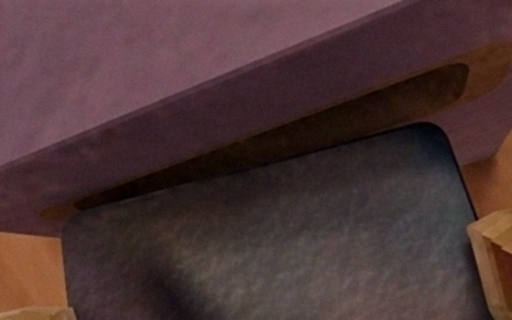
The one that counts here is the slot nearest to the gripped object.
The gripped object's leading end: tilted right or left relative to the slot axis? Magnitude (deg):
right, 1°
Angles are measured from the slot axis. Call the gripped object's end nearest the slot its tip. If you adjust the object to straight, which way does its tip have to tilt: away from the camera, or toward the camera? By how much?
Away from the camera, 2 degrees
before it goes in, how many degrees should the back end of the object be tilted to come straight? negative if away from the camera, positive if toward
+2°
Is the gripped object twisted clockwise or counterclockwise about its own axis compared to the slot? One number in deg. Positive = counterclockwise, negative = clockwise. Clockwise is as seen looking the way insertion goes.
-11
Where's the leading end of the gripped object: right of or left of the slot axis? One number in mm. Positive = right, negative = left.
-4.1
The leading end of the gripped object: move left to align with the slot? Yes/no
no
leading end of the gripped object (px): (247, 173)
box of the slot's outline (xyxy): [61, 54, 472, 218]
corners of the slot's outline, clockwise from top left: (61, 206), (472, 54), (461, 101), (124, 218)
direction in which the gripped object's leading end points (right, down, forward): [-0.23, -0.93, 0.28]
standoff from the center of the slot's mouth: 3.3 mm
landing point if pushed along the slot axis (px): (243, 158)
